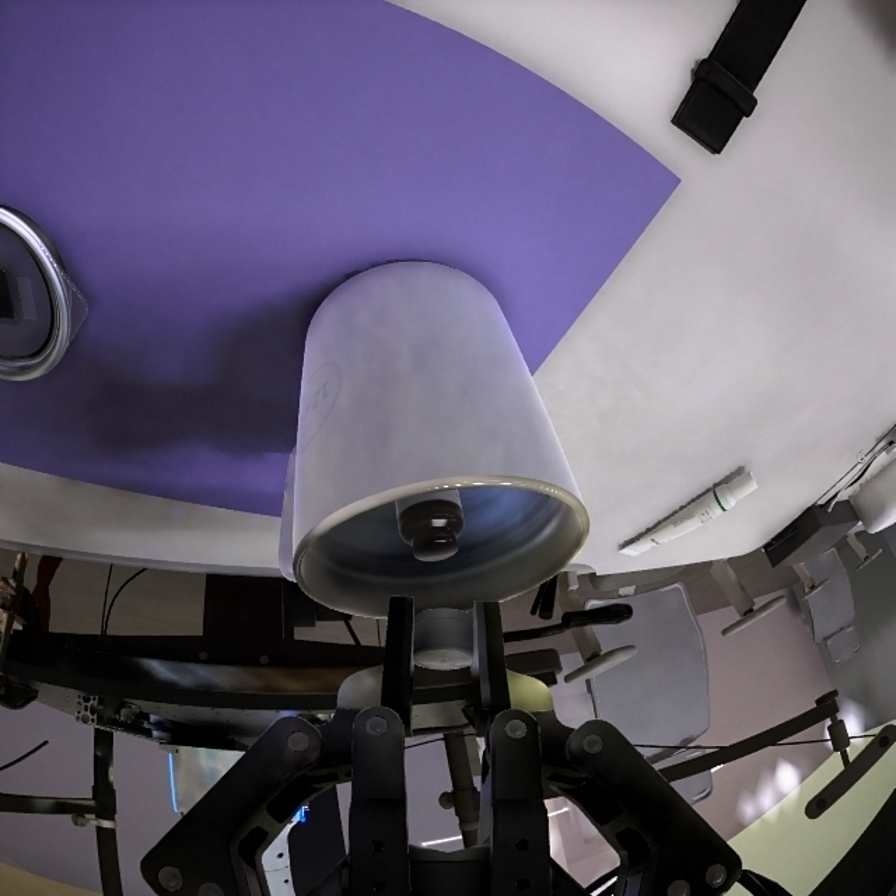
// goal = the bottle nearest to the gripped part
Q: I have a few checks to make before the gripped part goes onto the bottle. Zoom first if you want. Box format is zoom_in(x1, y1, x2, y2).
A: zoom_in(330, 510, 550, 730)
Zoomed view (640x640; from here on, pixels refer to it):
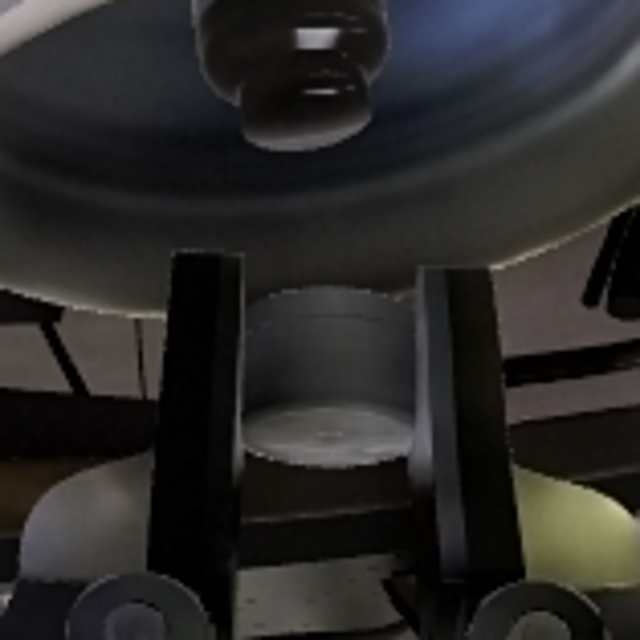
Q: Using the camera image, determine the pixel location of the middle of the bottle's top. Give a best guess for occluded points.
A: x=307, y=121
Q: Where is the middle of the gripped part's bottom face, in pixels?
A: x=330, y=327
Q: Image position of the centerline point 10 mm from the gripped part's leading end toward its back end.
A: x=329, y=409
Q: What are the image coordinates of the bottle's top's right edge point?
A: x=373, y=110
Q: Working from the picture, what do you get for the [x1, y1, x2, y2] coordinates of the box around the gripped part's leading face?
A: [234, 285, 426, 364]
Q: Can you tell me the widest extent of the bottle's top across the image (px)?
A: 132
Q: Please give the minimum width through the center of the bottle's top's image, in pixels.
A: 58
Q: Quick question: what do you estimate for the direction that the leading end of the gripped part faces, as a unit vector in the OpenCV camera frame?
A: [0.00, -0.68, 0.73]
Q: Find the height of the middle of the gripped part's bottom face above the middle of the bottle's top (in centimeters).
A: 2.6
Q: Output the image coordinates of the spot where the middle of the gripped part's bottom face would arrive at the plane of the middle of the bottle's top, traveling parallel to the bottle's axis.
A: x=295, y=121
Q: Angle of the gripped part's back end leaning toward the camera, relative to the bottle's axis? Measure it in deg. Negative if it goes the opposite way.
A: +8
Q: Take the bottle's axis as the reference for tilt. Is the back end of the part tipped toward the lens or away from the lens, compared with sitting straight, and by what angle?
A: Toward the lens, 8°
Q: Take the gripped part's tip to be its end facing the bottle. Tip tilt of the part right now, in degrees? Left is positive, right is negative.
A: -9°
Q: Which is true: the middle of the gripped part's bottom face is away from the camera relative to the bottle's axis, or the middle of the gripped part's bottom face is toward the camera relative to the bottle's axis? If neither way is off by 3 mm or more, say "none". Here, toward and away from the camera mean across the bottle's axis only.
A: none
